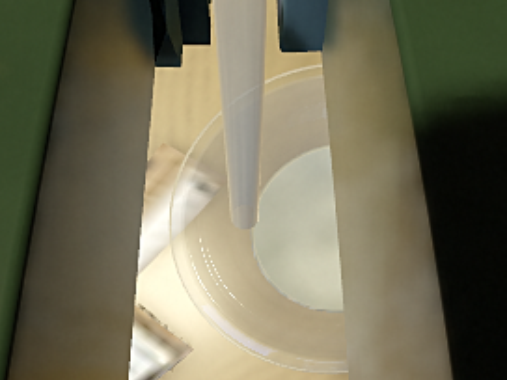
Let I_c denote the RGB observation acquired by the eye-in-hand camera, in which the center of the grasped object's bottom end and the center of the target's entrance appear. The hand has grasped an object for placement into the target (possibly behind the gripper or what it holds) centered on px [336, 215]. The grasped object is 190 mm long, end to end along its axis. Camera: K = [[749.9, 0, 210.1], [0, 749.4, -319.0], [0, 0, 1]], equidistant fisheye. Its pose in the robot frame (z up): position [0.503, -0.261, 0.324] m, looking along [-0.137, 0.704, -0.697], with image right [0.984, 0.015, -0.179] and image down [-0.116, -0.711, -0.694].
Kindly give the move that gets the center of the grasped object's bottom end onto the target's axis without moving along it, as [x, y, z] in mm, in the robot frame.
[24.0, -0.4, 0.0]
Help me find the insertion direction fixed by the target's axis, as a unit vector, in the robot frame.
[0.00, 0.00, -1.00]
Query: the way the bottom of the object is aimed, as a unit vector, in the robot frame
[-0.13, -0.18, -0.98]
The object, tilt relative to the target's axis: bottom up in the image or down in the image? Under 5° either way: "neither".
Down
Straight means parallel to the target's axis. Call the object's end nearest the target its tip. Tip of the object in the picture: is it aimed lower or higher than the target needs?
lower
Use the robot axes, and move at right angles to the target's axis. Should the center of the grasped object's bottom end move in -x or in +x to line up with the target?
+x
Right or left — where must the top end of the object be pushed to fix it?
It must be pushed to the left.
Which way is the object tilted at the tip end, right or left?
Left
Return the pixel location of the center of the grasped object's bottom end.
(244, 217)
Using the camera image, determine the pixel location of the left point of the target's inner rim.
(213, 221)
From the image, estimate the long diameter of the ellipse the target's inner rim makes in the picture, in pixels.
248
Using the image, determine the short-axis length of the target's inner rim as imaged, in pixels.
224
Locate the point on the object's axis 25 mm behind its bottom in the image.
(244, 193)
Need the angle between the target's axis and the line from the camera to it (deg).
4
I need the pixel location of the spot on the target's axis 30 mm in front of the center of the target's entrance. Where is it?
(332, 207)
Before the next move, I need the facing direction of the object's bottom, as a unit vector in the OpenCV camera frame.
[0.04, 0.82, 0.57]
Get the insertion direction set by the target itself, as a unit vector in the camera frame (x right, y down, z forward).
[0.18, 0.69, 0.70]
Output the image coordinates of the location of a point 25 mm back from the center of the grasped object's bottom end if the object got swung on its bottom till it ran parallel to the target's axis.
(229, 211)
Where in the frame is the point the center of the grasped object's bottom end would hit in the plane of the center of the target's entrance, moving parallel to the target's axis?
(245, 217)
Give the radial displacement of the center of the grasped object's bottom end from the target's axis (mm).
24.0
